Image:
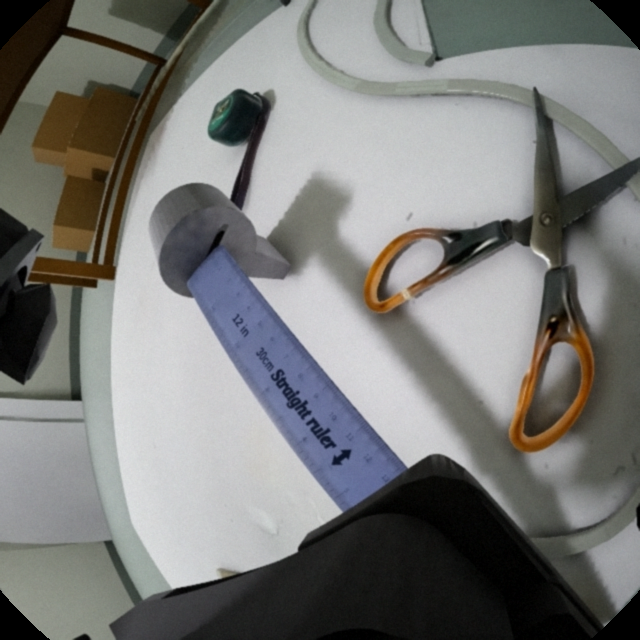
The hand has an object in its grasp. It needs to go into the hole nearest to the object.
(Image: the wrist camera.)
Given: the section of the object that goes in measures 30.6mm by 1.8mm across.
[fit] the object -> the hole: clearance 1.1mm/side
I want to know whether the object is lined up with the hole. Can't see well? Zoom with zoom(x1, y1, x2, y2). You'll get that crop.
zoom(130, 210, 340, 420)
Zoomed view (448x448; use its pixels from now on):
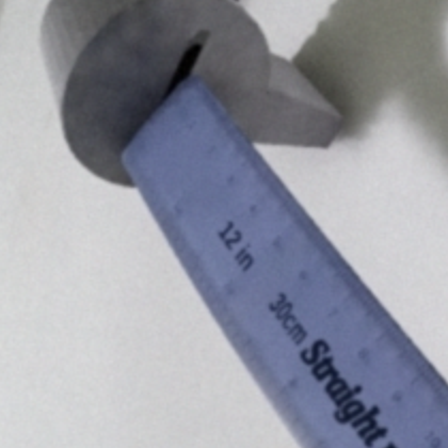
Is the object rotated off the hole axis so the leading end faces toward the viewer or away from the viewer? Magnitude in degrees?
toward, 6°
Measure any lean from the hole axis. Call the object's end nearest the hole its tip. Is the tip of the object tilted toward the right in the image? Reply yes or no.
no
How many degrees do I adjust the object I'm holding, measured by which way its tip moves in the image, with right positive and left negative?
2°
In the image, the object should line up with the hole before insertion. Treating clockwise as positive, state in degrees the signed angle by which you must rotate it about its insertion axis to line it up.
-19°
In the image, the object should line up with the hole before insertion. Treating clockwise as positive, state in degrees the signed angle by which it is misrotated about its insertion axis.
+19°
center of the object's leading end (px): (155, 113)
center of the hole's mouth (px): (170, 98)
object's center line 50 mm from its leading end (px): (243, 246)
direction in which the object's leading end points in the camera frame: [-0.61, -0.68, 0.42]
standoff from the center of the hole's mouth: 0.0010 m
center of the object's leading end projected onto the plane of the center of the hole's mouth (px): (154, 111)
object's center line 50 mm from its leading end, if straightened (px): (228, 239)
